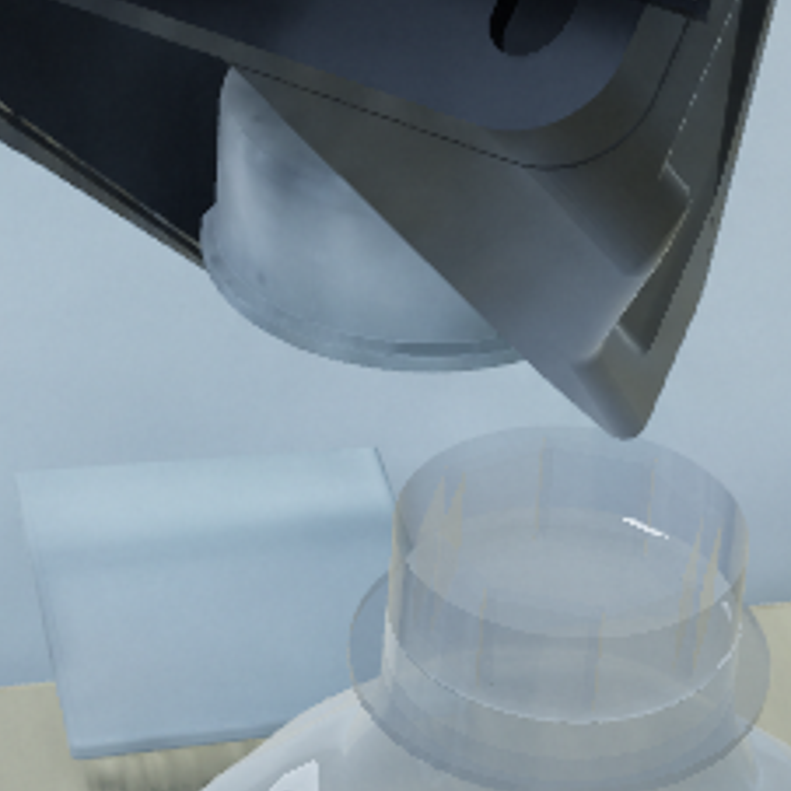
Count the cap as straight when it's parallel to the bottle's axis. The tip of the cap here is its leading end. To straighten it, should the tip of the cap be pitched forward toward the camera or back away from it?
The tip should be pitched forward toward the camera.
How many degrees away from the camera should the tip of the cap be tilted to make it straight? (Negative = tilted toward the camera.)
-2°
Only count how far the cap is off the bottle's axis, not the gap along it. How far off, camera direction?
1.8 mm too close to the camera.
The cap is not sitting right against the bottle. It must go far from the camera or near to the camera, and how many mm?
Far from the camera, by 1.8 mm.
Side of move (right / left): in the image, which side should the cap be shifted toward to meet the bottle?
Right
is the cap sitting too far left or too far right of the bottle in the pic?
too far left
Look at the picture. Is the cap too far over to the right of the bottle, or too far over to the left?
left
